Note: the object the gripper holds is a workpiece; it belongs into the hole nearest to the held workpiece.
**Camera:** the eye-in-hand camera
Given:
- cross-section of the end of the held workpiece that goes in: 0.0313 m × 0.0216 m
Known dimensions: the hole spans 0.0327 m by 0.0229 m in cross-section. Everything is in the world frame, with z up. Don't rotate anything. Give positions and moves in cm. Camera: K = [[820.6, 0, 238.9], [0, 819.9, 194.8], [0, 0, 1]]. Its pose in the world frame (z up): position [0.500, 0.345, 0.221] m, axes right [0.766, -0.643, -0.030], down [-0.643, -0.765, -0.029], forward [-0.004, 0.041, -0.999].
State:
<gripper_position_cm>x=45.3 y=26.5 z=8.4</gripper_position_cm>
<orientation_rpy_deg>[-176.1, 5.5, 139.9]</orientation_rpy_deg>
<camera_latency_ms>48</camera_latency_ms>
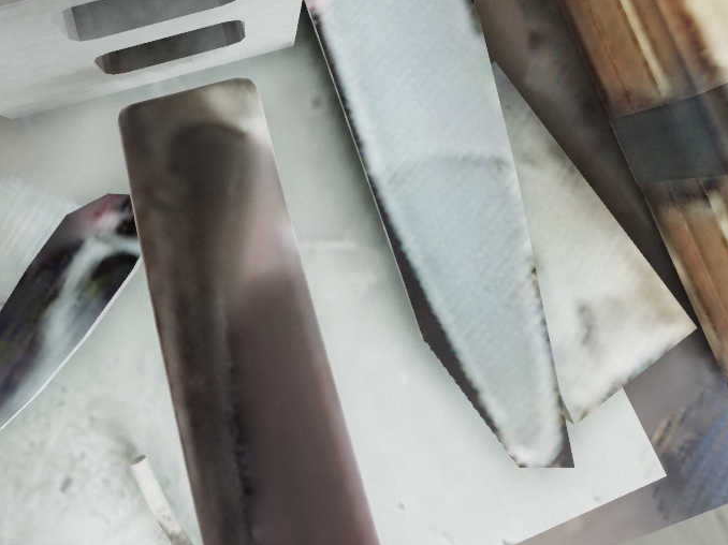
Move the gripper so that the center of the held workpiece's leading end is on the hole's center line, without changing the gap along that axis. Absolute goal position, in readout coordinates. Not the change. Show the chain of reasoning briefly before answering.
Now at x=45.3 y=26.5 z=8.4
Move by x=0.0 y=0.0 z=0.2
x: 45.3 + 0.0 = 45.3
y: 26.5 + 0.0 = 26.5
z: 8.4 + 0.2 = 8.6
Answer: x=45.3 y=26.5 z=8.6
